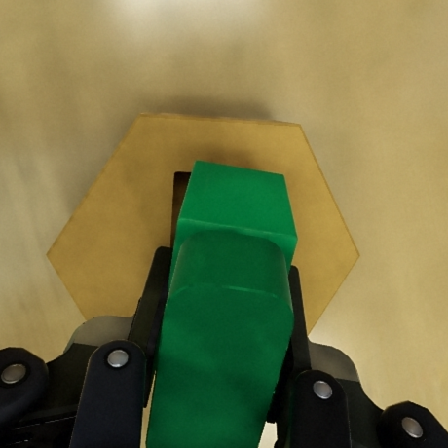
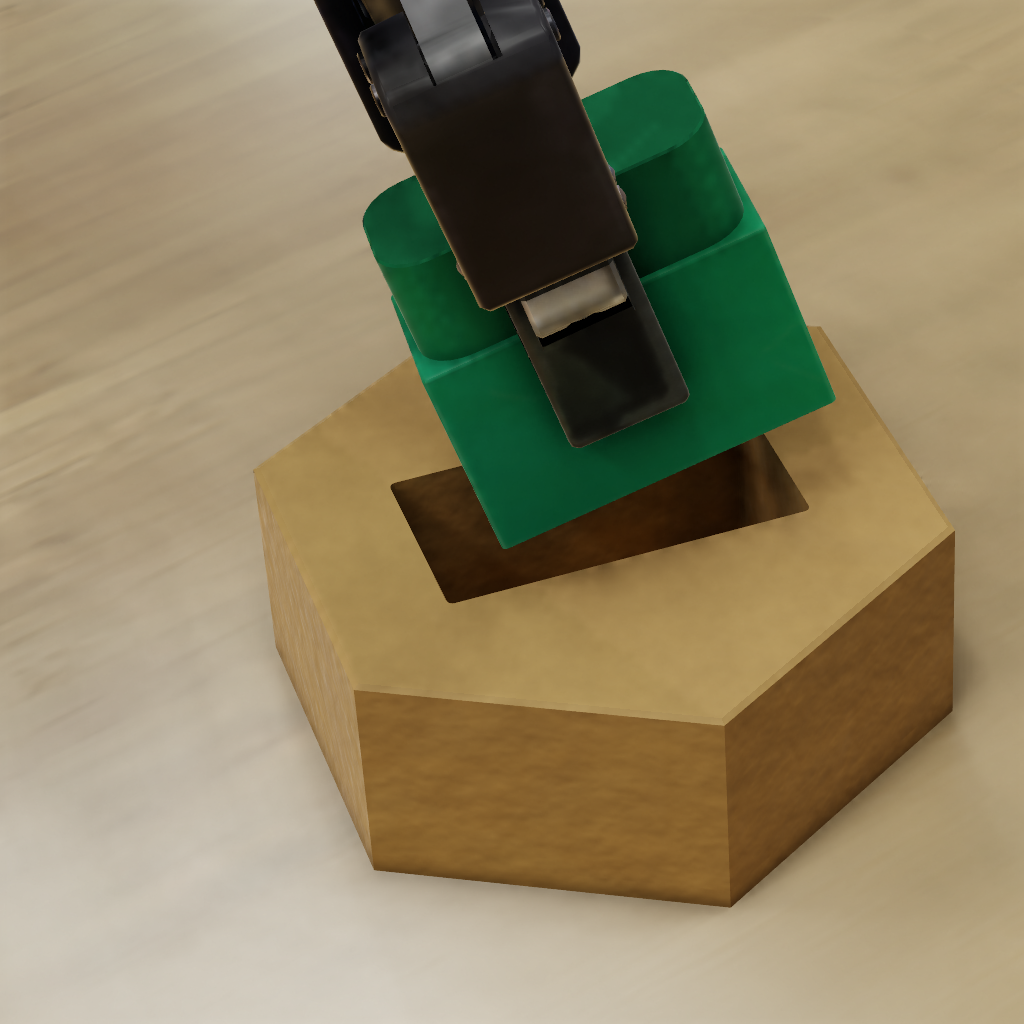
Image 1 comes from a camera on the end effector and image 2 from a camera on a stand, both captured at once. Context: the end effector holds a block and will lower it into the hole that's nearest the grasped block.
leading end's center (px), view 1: [225, 244]
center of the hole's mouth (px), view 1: [214, 255]
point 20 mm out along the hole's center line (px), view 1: [219, 276]
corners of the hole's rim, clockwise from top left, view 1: [174, 171], [263, 175], [251, 333], [165, 336]
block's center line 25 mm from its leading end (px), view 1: [221, 291]
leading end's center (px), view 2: [649, 430]
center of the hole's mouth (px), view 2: [598, 496]
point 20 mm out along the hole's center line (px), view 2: [592, 408]
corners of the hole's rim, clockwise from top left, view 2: [388, 484], [739, 394], [811, 509], [448, 604]
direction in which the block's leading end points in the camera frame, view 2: [0.36, 0.75, 0.56]
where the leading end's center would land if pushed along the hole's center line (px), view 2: [652, 490]
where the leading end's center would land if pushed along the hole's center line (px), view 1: [220, 232]
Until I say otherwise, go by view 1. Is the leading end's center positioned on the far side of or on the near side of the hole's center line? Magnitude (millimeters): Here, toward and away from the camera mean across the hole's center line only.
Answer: near side, 8.1 mm
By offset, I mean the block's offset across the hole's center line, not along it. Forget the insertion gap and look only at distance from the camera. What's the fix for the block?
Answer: Move it away from the camera.
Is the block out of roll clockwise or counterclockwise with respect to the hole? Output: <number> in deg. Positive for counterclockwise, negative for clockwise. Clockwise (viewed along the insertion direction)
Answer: -5.1
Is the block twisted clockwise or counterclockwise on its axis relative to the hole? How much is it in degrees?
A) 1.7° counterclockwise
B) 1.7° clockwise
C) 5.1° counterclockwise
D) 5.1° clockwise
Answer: D
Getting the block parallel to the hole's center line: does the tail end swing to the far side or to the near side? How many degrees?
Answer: near side, 12.0°
